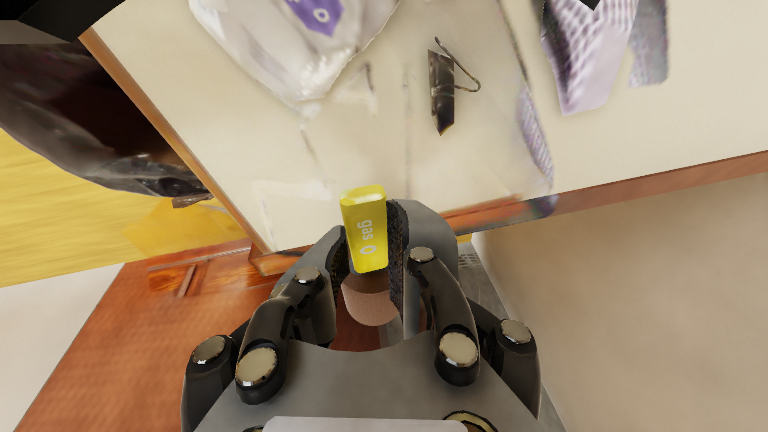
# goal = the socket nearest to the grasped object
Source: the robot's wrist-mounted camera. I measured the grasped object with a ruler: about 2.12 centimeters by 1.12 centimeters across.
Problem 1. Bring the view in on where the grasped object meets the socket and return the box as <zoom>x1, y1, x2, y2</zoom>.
<zoom>310, 160, 480, 330</zoom>
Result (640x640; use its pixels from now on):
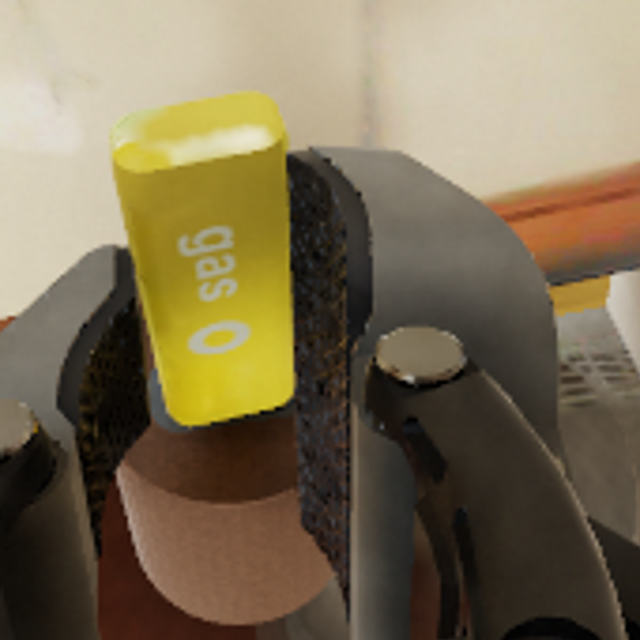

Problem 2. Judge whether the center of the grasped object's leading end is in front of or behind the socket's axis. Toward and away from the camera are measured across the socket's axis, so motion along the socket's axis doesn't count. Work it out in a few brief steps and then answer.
Leading end at [230, 392], socket at [231, 385]
Gap along the axis ≈ 1.7 mm
Pushed straight in, it lands at [230, 398]
Its miss has a component of 13.1 px toward the viewer
Scale that way ≈ 5.06 px/mm
Offset = 13.1 / 5.06 = 2.6 mm
So: In front

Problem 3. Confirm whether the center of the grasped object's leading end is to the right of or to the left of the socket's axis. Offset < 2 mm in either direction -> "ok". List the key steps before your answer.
Leading end at [230, 392], socket at [231, 385]
Gap along the axis ≈ 1.7 mm
Pushed straight in, it lands at [230, 398]
Its miss has a component of 1.5 px to the left
Scale that way ≈ 6.01 px/mm
Offset = 1.5 / 6.01 = 0.2 mm
So: ok

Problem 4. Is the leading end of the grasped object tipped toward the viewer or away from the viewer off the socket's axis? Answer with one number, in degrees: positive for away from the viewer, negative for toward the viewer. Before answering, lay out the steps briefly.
Leading end at [230, 392]
50 mm back along its center line: [204, 189]
If it were straight, that would be at [210, 171]
The difference has a component of 17.0 px toward the viewer
At about 5.46 px/mm, that's 17.0 / 5.46 = 3.1 mm
Its rear end leans asin(3.1 / 50) = 4° that way, so its leading end points away from the viewer
So: 4

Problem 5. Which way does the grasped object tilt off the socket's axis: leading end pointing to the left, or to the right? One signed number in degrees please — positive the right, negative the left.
1

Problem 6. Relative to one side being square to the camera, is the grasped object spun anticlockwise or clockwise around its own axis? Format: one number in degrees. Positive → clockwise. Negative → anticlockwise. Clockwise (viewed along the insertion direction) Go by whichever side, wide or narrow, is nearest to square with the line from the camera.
-5

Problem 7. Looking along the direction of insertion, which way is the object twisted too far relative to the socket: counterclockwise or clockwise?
counterclockwise

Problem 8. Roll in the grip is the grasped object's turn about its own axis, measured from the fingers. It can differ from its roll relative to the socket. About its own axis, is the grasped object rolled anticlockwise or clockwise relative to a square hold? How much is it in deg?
Anticlockwise, 10°
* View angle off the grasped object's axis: 30°
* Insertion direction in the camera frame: [0.01, 0.70, 0.71]
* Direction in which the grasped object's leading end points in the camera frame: [0.03, 0.65, 0.76]
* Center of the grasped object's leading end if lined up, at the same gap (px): [230, 379]
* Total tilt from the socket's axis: 4°
